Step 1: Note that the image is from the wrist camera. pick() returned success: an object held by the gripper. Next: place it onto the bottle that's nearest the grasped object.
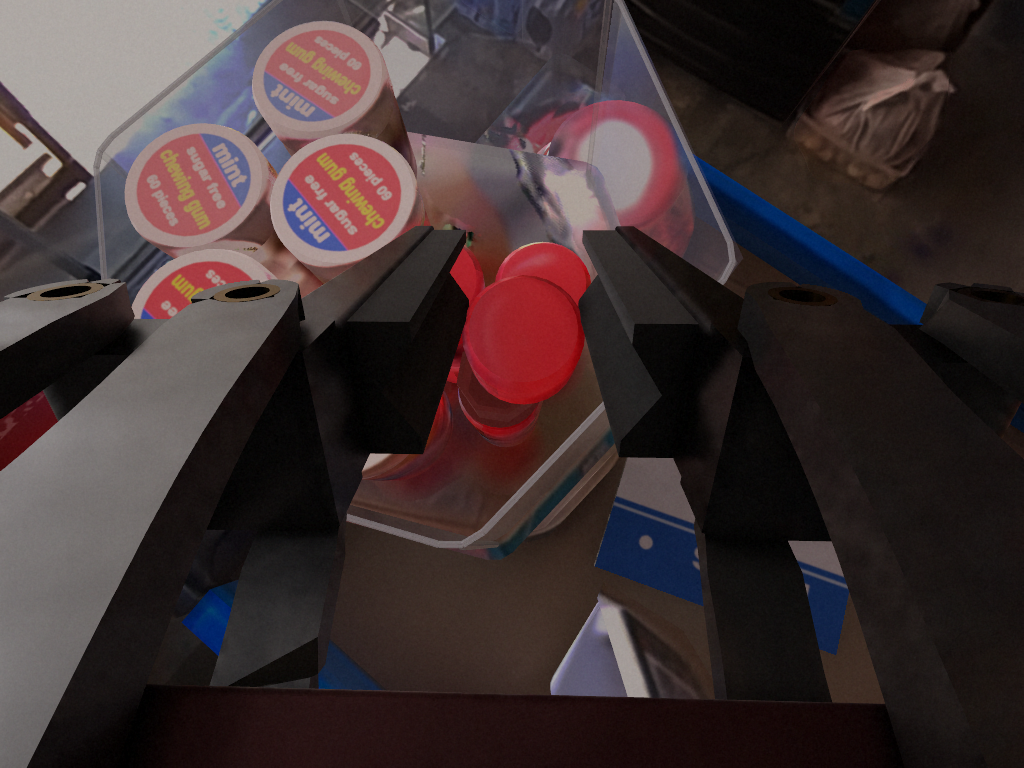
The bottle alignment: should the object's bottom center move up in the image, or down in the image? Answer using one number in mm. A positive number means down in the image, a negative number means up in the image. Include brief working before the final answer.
Bottom at [523, 351], bottle at [497, 373]
Gap along the axis ≈ 8.6 mm
Pushed straight on, it lands at [522, 359]
Its miss has a component of 14.7 px up in the image
Scale that way ≈ 3.43 px/mm
Offset = 14.7 / 3.43 = 4.3 mm
So: 4.3

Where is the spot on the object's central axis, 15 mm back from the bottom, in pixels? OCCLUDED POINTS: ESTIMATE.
[523, 334]

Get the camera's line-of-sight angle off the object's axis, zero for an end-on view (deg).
15

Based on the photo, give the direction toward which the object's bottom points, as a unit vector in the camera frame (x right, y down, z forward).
[0.02, 0.20, 0.98]

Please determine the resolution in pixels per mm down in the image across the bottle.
3.4

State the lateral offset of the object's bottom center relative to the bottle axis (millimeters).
8.3
